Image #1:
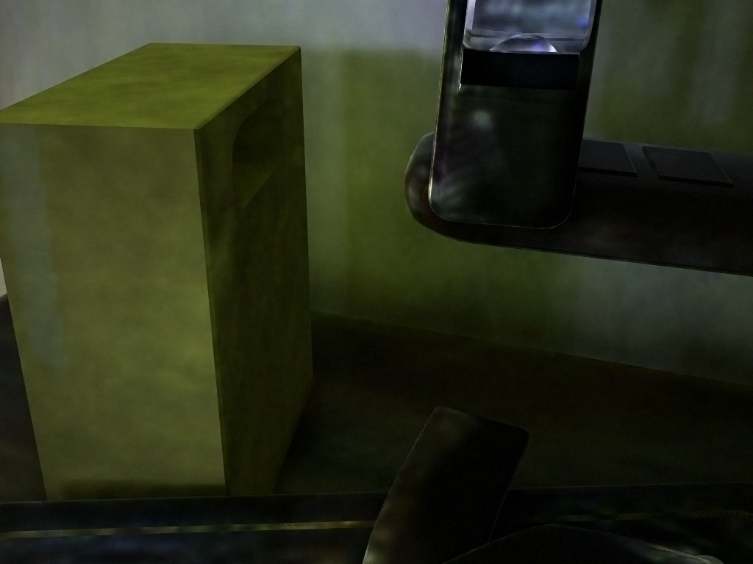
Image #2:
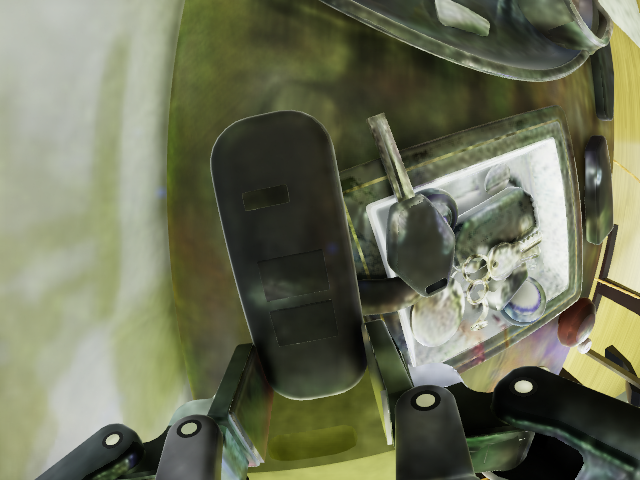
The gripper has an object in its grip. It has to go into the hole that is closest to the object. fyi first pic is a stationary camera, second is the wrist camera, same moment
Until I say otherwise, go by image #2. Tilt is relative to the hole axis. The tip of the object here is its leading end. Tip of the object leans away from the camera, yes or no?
No
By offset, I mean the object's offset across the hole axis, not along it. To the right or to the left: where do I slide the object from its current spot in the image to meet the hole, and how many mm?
To the left, 10 mm
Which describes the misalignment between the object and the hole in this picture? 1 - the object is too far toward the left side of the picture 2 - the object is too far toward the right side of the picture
2
